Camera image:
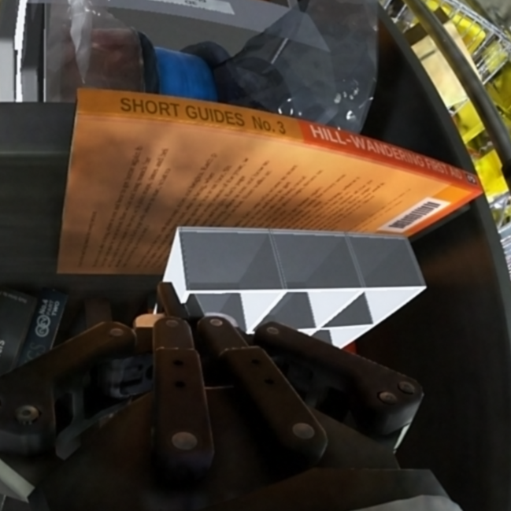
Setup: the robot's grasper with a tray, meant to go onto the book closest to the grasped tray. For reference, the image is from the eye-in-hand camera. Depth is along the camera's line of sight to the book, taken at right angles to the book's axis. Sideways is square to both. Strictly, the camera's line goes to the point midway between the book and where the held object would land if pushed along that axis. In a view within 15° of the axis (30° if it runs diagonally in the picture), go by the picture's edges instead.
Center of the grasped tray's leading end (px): (273, 279)
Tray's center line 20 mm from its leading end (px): (280, 315)
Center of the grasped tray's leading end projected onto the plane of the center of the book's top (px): (265, 239)
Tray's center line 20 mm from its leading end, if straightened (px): (279, 317)

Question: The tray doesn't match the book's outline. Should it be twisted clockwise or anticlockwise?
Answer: clockwise

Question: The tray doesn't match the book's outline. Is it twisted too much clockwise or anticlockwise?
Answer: anticlockwise

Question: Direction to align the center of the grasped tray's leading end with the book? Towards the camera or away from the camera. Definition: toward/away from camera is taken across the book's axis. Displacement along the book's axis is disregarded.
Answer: Towards

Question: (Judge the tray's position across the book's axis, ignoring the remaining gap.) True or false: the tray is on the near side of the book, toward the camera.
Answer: False

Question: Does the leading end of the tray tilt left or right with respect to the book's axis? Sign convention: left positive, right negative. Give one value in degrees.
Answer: 2.5

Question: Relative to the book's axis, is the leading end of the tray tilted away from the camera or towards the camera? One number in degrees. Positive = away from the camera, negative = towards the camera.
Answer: 10.5

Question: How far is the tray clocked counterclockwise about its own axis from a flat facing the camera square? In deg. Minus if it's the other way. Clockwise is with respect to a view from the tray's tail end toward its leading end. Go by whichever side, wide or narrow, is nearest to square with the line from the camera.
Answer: -27.2
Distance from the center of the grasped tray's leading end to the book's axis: 11.1 mm
